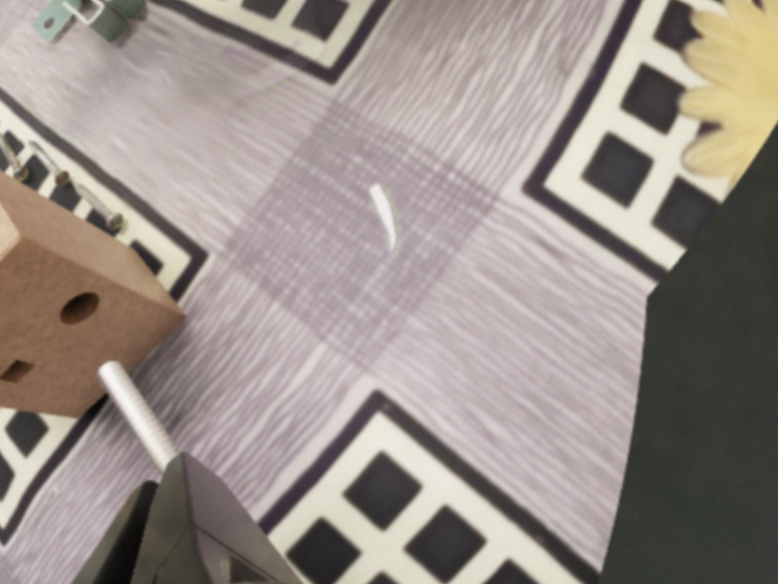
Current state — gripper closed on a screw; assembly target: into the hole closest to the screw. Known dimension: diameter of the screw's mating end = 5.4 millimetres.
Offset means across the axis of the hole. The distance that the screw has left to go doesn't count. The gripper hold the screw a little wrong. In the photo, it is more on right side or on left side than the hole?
Left side
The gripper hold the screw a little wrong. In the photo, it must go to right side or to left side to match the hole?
Right side
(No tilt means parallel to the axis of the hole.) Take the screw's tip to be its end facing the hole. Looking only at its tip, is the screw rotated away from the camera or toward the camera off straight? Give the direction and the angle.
Toward the camera, 5°
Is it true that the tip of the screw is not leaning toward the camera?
No
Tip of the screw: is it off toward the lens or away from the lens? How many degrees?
Toward the lens, 5°
